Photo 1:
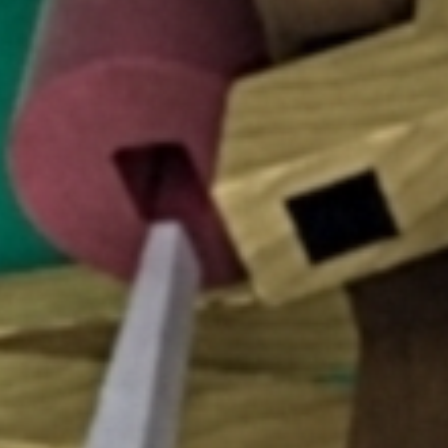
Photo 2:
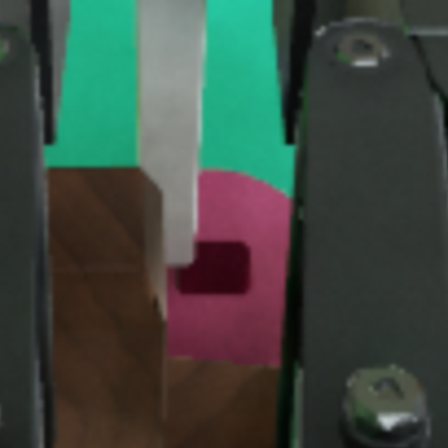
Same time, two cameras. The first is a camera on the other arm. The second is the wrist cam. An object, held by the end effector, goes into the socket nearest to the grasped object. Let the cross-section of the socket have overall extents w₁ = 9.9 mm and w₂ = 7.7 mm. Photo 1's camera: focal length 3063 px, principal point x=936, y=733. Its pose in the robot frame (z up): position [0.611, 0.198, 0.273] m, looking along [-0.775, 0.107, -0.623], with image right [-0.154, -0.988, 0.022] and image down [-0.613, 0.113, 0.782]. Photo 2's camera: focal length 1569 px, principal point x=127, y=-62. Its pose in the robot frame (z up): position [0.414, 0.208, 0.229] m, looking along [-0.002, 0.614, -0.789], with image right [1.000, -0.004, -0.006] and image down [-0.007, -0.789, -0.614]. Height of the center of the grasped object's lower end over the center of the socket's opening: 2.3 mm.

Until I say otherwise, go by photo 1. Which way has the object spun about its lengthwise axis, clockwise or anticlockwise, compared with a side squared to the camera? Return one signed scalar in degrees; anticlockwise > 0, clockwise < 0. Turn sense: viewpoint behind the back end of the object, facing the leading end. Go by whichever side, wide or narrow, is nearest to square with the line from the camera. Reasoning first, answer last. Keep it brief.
Across its leading end, its midline runs from x=162, y=247 to x=193, y=243
Square to the camera, that would run from x=161, y=241 to x=193, y=249
So it's rolled about 29° anticlockwise
So: 29
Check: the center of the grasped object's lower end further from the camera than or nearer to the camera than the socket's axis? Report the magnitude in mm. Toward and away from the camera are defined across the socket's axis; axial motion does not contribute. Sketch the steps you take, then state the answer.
Photo 1: leading end at x=177, y=245, socket at x=162, y=182
Photo 2: leading end at x=166, y=257, socket at x=212, y=267
Let g be the gap along the axis, d the offset away from photo 1's camera, and s the offset to the right in photo 1
s ≈ 2.5 mm
In photo 1 it looks 5.6 mm out along the axis: 0.68 g + 0.74 d = 5.6
In photo 2 it looks -6.1 mm across the axis (right is positive): -0.93 d - 0.36 s = -6.1
Solving: g = 2.2 mm, d = 5.6 mm
So: further, 5.6 mm
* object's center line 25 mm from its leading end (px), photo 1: x=135, y=430
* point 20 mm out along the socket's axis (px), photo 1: x=133, y=326
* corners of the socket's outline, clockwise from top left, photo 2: x=174, y=240, x=249, y=240, x=252, y=295, x=175, y=295
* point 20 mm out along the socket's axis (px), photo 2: x=219, y=192
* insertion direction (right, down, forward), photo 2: [0.01, 0.61, 0.79]
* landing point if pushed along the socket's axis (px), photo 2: x=165, y=265
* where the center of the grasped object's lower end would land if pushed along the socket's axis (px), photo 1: x=180, y=229
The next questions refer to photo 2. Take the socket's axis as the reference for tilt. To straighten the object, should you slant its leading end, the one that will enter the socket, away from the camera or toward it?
away
